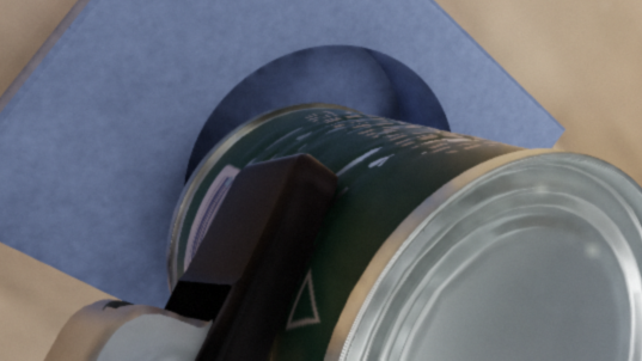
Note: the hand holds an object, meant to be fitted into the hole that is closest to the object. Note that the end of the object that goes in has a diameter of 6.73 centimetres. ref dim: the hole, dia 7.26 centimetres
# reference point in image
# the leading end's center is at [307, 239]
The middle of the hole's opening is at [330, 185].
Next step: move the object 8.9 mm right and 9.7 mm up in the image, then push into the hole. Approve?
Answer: Not yet. Swing the object's tail end 8 degrees left and 8 degrees down in the image, pivoting on its leading end. Then make that move, and slide it straight in.
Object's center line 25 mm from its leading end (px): [357, 273]
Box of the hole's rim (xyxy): [184, 45, 454, 313]
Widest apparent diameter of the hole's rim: 287 px
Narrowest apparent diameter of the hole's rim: 249 px
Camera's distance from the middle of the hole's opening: 16.1 cm
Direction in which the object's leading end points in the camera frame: [-0.50, -0.09, 0.86]
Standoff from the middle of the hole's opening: 7.9 mm
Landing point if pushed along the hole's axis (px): [297, 225]
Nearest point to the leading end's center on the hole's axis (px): [341, 197]
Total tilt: 11 degrees
